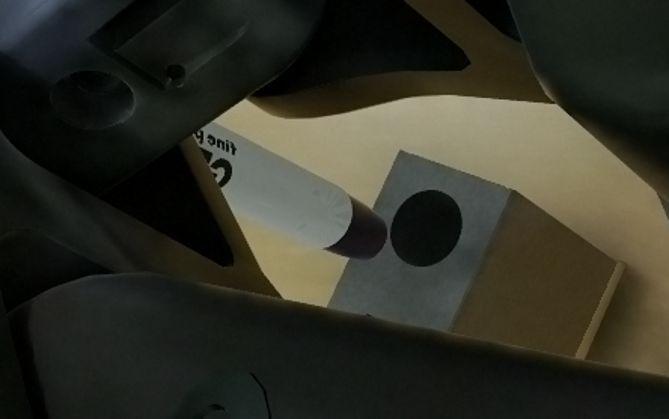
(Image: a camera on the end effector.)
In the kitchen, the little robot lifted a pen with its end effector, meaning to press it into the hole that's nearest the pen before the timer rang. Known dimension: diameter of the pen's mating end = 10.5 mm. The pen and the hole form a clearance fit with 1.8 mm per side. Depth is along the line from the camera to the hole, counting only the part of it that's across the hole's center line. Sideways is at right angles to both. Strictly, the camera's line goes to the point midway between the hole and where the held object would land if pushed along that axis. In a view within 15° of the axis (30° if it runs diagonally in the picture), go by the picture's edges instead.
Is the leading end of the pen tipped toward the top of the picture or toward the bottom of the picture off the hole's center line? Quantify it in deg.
Up, 1.1 degrees

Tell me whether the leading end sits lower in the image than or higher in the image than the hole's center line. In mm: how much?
Lower, 6.1 mm
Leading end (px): (372, 239)
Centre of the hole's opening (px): (425, 228)
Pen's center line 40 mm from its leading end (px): (224, 167)
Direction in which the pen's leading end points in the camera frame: [0.63, 0.30, 0.71]
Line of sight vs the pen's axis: 34.8 degrees
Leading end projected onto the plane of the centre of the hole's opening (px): (419, 264)
